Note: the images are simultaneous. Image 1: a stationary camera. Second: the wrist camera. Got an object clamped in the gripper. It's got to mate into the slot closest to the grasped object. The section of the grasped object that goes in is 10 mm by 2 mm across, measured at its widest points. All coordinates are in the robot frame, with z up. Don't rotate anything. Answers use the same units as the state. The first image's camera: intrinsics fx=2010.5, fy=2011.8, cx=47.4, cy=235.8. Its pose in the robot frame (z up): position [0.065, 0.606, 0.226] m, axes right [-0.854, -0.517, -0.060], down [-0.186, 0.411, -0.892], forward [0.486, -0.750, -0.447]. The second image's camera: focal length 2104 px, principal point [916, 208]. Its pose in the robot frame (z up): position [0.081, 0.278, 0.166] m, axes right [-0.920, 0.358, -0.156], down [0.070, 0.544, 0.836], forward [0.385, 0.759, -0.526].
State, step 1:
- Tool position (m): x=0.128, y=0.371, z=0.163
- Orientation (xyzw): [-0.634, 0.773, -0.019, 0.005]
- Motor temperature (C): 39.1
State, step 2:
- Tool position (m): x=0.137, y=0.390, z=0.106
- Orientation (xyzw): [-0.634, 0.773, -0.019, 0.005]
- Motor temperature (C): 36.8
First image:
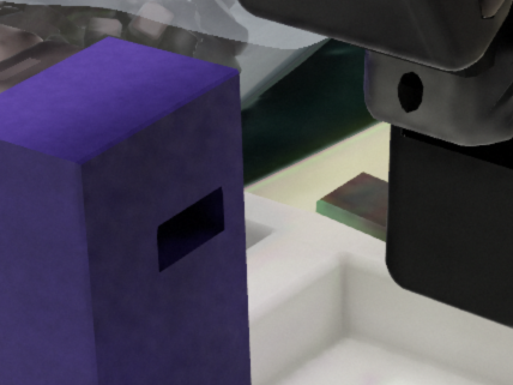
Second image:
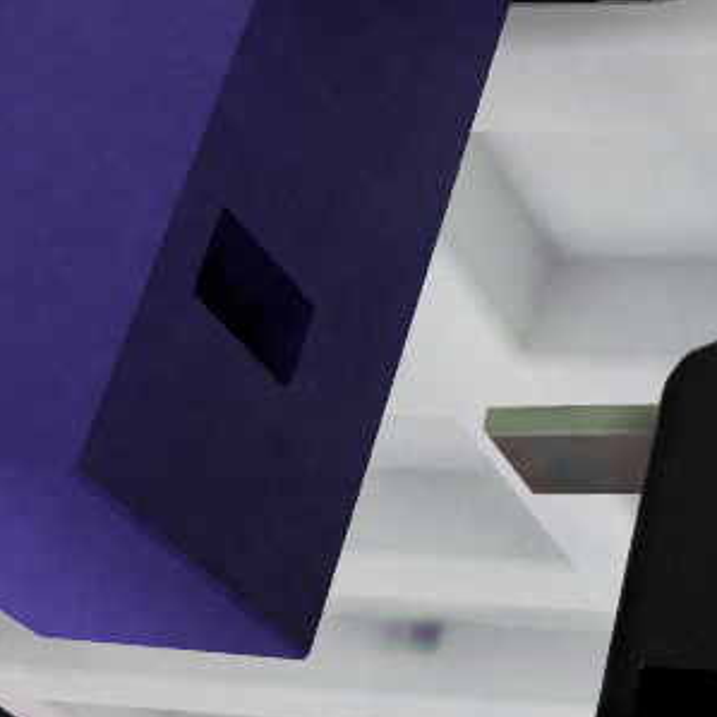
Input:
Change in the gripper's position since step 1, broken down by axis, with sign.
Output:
x=0.009, y=0.019, z=-0.057
